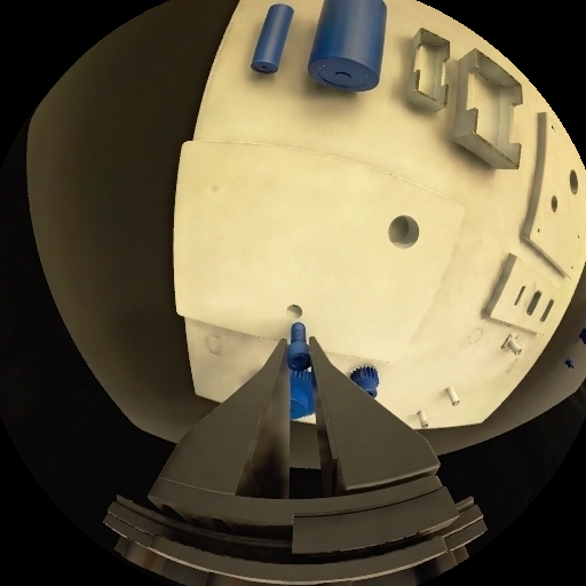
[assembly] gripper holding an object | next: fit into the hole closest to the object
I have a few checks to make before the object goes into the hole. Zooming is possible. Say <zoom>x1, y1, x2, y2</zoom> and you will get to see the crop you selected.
<zoom>240, 270, 360, 390</zoom>
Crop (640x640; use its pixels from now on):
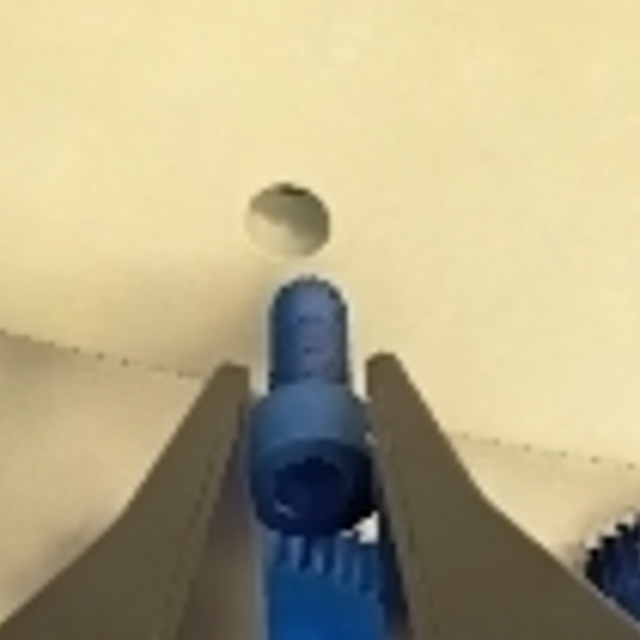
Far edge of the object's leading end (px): (303, 339)
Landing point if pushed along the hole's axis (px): (311, 294)
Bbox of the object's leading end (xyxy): [270, 276, 347, 339]

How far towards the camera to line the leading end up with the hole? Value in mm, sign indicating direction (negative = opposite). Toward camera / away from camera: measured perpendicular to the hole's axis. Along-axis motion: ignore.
8

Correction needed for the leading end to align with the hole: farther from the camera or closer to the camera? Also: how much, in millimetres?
8 mm closer
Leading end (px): (308, 308)

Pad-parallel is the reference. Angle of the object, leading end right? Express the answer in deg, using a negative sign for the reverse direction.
0
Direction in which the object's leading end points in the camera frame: [0.01, -0.43, 0.90]
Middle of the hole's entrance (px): (286, 224)
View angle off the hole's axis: 32°
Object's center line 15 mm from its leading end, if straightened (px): (294, 398)
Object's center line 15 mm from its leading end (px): (310, 397)
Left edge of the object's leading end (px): (270, 303)
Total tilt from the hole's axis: 6°
